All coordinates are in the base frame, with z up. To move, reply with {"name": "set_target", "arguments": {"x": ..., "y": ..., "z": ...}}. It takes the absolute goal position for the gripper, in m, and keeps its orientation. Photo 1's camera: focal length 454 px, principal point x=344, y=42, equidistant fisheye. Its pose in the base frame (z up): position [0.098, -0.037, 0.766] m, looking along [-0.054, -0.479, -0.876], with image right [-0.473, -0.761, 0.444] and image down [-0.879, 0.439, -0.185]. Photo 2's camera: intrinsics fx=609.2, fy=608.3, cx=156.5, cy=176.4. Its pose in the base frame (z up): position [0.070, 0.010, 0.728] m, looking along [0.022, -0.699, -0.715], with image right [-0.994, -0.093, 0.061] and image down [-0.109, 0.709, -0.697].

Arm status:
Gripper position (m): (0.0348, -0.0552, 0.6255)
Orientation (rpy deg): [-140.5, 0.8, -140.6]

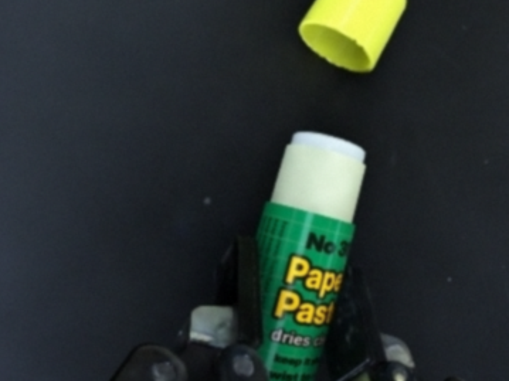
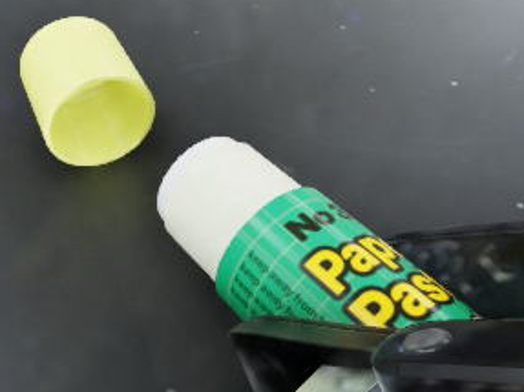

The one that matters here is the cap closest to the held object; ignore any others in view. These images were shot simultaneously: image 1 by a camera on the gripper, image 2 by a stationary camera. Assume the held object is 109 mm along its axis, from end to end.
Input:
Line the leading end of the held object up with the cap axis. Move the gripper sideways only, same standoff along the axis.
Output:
{"name": "set_target", "arguments": {"x": 0.0471, "y": -0.0489, "z": 0.6211}}
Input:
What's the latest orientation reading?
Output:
[-140.5, 0.8, -140.6]
